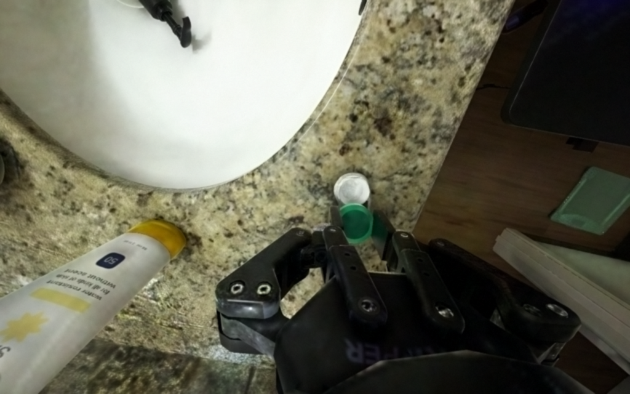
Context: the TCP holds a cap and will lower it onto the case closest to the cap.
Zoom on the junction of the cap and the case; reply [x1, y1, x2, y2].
[300, 160, 410, 270]
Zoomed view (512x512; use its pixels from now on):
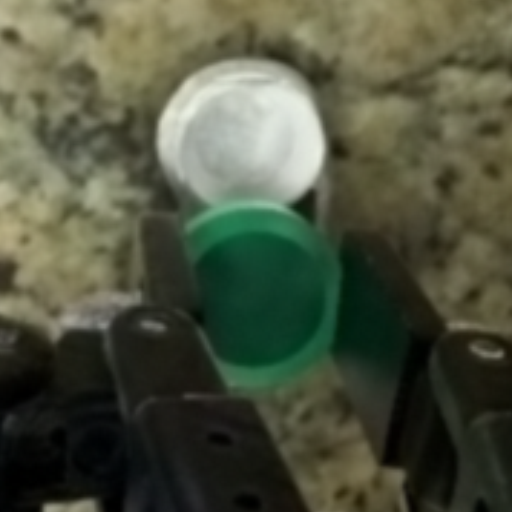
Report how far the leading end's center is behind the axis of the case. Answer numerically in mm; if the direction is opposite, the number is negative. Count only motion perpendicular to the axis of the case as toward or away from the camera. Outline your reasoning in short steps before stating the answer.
Leading end at x=245, y=285, case at x=249, y=152
Gap along the axis ≈ 13.5 mm
Pushed straight on, it lands at x=236, y=251
Its miss has a component of 91.0 px away from the viewer
Scale that way ≈ 4.95 px/mm
Offset = 91.0 / 4.95 = 18.4 mm
Answer: 18.4
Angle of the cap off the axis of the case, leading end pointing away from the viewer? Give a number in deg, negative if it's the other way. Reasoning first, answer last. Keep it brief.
If it were straight, the cap would be seen about 29° from end-on
It's seen about 18° from end-on
Its rear end leans 29 - 18 = 11° toward the viewer, so its leading end points away from the viewer
Answer: 11
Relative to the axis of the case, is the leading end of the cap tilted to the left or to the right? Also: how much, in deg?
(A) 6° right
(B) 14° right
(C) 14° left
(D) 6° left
D
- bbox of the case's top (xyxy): [175, 81, 324, 219]
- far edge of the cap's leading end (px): x=273, y=364
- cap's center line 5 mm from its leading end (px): x=250, y=293
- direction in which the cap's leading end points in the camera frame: [0.01, -0.15, 0.99]
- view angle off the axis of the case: 22°
